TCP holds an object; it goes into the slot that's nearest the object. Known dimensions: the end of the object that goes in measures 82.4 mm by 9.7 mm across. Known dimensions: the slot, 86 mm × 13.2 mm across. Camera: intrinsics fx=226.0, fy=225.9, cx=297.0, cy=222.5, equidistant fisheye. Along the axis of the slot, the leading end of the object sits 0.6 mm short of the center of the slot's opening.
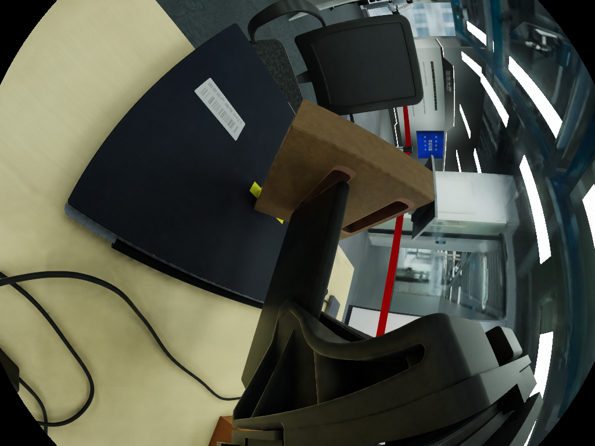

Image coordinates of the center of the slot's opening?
(317, 197)
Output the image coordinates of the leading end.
(316, 199)
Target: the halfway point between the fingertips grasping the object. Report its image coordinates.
(293, 304)
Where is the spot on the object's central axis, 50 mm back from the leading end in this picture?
(299, 260)
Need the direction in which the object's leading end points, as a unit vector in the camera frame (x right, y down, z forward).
[0.27, -0.90, 0.35]
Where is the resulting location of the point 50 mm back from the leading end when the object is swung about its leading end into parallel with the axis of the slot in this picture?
(300, 260)
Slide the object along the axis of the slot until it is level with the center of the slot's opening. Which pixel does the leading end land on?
(317, 198)
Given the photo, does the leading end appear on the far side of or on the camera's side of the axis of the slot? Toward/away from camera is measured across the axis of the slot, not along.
Far side
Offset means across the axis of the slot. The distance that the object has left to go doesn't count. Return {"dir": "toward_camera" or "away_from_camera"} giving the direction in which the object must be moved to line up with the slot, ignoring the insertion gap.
{"dir": "toward_camera"}
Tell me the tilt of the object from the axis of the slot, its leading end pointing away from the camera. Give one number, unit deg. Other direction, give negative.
0
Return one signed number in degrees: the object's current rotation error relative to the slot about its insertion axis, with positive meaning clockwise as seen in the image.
5
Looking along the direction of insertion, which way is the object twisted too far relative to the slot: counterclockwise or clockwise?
clockwise
